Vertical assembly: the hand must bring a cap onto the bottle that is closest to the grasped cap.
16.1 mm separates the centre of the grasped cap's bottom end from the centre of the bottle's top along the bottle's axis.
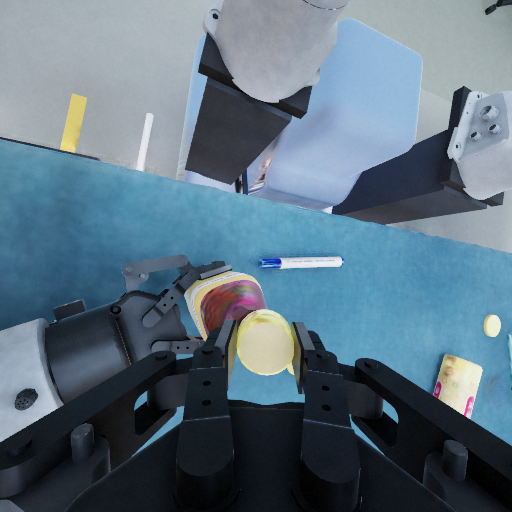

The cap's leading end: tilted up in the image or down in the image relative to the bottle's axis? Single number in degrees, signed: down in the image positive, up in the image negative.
0
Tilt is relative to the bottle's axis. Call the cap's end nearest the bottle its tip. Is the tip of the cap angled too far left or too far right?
Too far right
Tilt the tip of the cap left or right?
Left
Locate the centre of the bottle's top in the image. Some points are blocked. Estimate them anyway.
(254, 329)
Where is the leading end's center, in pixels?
(264, 335)
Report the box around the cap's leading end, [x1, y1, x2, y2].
[237, 309, 290, 361]
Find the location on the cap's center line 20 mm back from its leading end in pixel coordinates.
(264, 346)
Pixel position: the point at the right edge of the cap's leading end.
(290, 335)
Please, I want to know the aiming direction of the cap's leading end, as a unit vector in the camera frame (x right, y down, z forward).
[0.02, 0.01, 1.00]
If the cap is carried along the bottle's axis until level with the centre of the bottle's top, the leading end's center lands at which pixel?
(255, 329)
